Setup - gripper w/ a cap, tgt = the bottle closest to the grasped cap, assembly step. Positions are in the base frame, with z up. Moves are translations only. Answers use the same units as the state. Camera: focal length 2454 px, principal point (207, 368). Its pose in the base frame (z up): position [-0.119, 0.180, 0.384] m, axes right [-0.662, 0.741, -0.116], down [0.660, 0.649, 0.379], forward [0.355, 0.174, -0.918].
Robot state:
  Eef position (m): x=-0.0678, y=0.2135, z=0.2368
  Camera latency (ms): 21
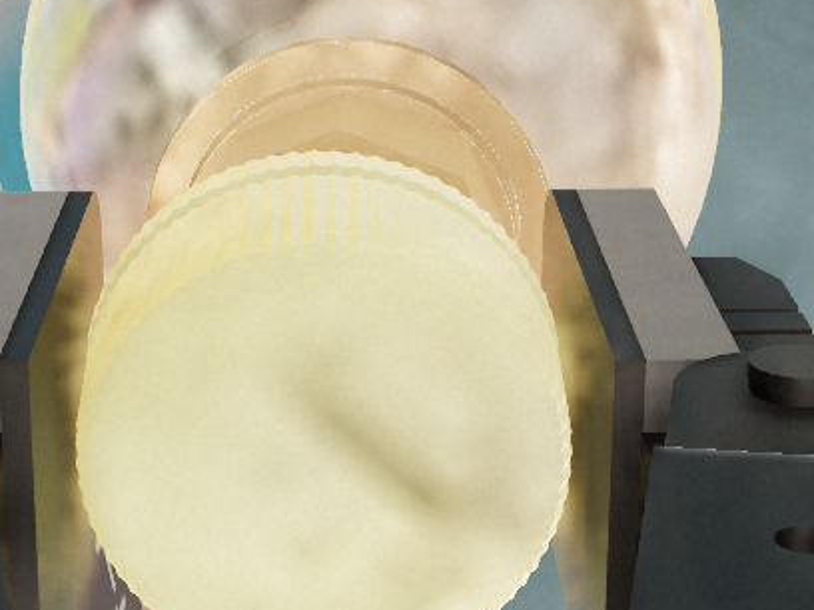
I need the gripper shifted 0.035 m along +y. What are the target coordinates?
x=-0.0678, y=0.2485, z=0.2368
